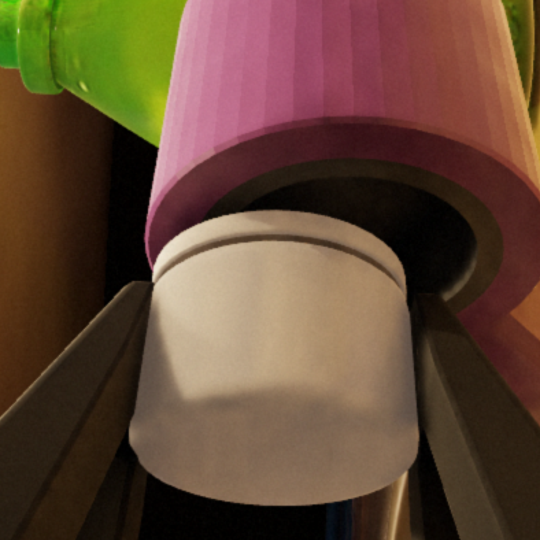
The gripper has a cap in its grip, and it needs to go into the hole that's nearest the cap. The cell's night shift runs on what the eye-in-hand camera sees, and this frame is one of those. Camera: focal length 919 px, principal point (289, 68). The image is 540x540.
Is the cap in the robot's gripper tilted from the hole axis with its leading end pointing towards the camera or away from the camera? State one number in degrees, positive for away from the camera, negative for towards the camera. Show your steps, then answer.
Leading end at (279, 281)
20 mm back along its center line: (273, 446)
If it were straight, that would be at (273, 442)
The difference has a component of 4.3 px away from the camera
At about 4.18 px/mm, that's 4.3 / 4.18 = 1.0 mm
Its rear end leans asin(1.0 / 20) = 3° that way, so its leading end points towards the camera
Answer: -3

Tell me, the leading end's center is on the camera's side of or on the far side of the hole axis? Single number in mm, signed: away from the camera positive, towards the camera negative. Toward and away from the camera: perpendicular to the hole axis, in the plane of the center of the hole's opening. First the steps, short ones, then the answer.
Leading end at (279, 281), hole at (347, 259)
Gap along the axis ≈ 2.4 mm
Pushed straight in, it lands at (279, 264)
Its miss has a component of 6.0 px away from the camera
Scale that way ≈ 4.71 px/mm
Offset = 6.0 / 4.71 = 1.3 mm
Answer: 1.3

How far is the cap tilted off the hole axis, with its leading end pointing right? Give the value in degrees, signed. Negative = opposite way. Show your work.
Leading end at (279, 281)
20 mm back along its center line: (273, 446)
If it were straight, that would be at (273, 442)
The difference has a component of 0.4 px right
At about 9.36 px/mm, that's 0.4 / 9.36 = 0.0 mm
Its rear end leans asin(0.0 / 20) = 0° that way
Answer: 0
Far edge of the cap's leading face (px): (281, 340)
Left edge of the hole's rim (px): (218, 257)
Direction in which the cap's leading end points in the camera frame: [0.02, -0.72, 0.69]
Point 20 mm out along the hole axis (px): (351, 416)
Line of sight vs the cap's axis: 59°
